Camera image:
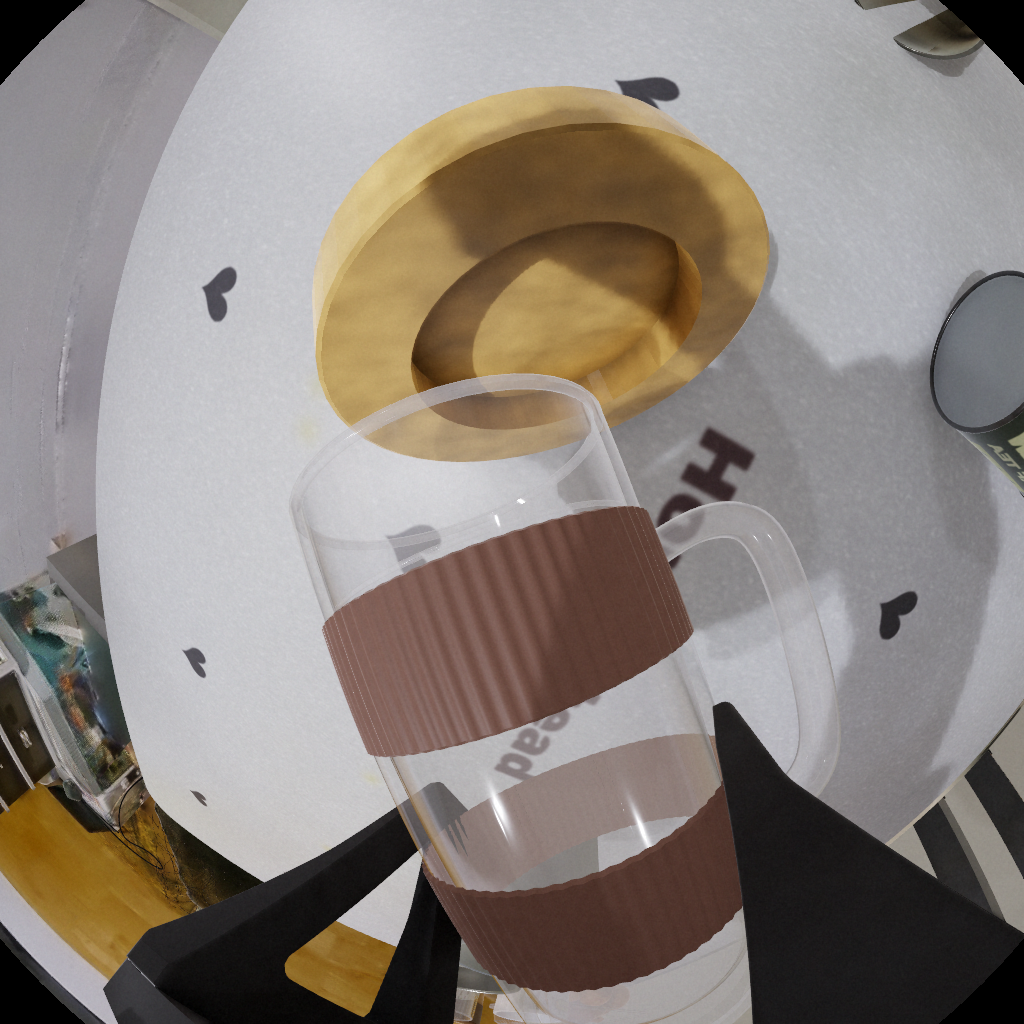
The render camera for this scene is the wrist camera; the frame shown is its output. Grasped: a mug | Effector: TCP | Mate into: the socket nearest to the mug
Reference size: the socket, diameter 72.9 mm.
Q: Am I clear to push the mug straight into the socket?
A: Not yet. Tilt the mug's tail end 4 degrees left, pivoting on its leading end. Move the mug 34.7 mm right and 2.0 mm towards the camera. Then push it straight in.
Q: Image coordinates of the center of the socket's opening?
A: [565, 346]
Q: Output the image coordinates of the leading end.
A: [450, 476]
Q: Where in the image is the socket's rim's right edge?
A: [699, 309]
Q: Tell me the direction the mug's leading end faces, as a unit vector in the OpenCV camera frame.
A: [-0.35, -0.89, 0.28]
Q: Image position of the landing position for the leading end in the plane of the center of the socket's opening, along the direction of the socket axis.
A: [430, 399]
